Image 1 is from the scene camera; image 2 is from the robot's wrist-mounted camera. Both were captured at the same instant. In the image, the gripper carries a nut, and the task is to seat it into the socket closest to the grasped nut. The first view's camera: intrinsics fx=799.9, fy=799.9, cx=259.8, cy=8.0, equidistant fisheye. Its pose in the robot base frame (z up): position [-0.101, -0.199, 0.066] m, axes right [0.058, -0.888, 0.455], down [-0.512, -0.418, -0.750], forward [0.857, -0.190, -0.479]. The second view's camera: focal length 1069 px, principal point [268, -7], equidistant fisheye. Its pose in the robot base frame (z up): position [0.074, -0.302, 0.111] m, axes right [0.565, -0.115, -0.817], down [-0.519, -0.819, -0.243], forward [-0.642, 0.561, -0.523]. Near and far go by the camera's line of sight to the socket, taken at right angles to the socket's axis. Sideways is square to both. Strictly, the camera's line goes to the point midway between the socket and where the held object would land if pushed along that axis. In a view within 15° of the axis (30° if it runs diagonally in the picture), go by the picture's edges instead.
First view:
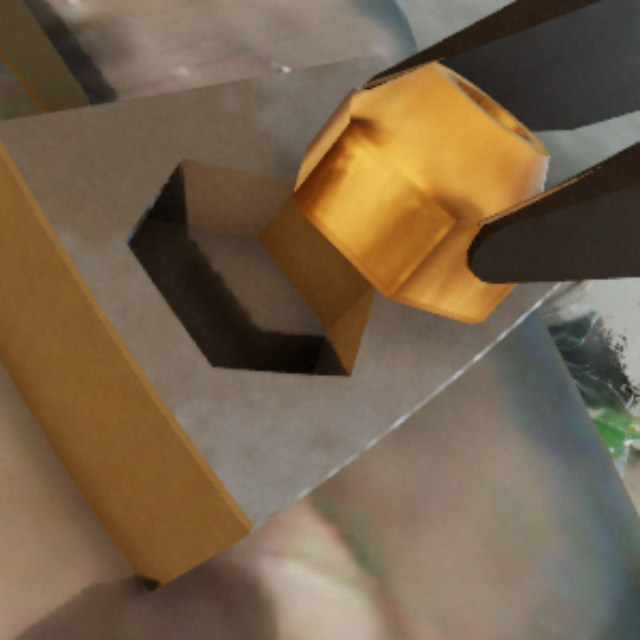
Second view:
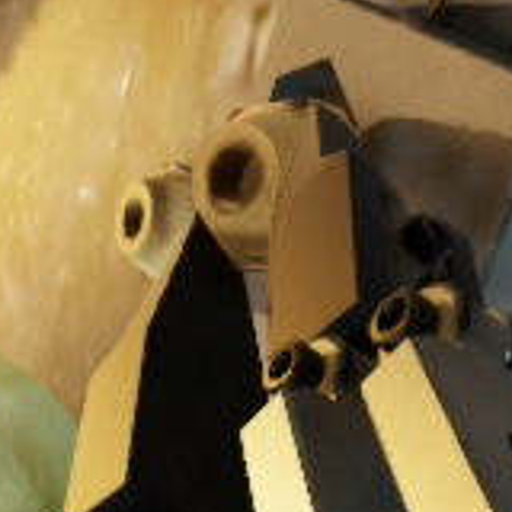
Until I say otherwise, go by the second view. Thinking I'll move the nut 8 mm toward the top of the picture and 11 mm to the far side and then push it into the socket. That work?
No. Tilt the nut's back end 18 degrees to the far side, pivoting on its leading end. Then make that move, and push it straight in.

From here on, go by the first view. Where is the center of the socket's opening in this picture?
[261, 263]

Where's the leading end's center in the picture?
[384, 239]

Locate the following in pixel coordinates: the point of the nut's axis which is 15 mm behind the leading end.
[472, 133]

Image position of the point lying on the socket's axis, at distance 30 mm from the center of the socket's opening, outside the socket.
[431, 48]

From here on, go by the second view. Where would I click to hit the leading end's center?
[309, 192]

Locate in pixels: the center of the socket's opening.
[299, 141]

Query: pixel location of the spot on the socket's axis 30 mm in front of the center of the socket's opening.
[138, 106]

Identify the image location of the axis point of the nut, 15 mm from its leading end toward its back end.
[248, 180]

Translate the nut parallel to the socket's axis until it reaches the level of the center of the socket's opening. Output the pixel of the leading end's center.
[331, 196]

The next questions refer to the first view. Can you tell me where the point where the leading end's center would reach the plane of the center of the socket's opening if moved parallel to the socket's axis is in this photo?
[363, 262]

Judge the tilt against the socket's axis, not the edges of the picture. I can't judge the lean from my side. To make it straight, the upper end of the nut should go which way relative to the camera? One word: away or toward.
toward
